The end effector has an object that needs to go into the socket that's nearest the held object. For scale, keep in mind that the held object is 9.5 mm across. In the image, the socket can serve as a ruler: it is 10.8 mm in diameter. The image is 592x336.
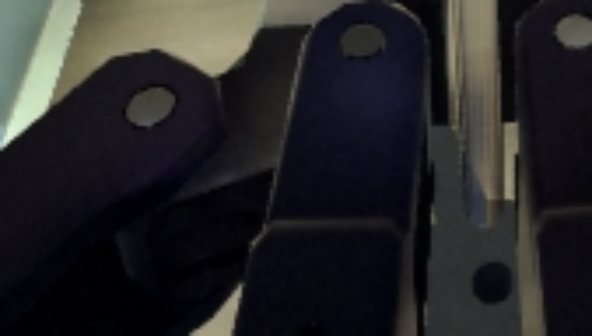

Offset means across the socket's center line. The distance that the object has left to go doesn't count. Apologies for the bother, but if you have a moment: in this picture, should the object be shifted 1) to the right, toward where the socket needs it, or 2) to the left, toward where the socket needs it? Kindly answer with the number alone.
1
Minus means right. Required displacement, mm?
-2 mm
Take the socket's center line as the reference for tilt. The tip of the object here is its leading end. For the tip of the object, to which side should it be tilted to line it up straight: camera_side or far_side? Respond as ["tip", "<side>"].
["tip", "camera_side"]
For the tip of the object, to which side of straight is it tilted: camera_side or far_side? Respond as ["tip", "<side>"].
["tip", "far_side"]
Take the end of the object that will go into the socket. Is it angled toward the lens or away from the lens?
Away from the lens
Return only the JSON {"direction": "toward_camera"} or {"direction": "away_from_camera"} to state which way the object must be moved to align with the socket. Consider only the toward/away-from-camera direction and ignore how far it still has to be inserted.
{"direction": "toward_camera"}
